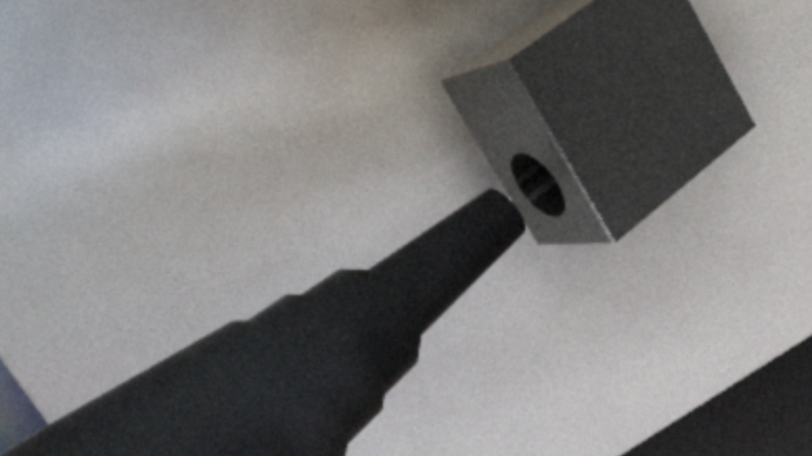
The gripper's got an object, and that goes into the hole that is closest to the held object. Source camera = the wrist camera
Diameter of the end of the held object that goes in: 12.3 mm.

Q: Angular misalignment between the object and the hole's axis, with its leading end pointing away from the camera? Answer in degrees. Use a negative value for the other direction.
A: 0
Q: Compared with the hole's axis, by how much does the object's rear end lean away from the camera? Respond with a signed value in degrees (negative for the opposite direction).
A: 0
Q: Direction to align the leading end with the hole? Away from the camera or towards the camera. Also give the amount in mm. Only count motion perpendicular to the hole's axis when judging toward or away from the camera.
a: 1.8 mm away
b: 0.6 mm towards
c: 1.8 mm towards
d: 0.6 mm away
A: a
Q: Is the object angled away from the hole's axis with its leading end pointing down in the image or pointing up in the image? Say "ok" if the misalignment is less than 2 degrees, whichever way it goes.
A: ok
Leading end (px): (504, 212)
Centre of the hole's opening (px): (537, 185)
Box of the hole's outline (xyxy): [511, 153, 564, 216]
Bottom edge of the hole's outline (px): (561, 215)
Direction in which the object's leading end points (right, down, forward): [0.71, -0.56, 0.42]
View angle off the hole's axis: 63 degrees
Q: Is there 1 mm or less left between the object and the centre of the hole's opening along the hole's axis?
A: No
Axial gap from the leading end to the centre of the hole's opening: 9.1 mm
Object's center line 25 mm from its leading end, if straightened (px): (395, 296)
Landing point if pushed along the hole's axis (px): (542, 183)
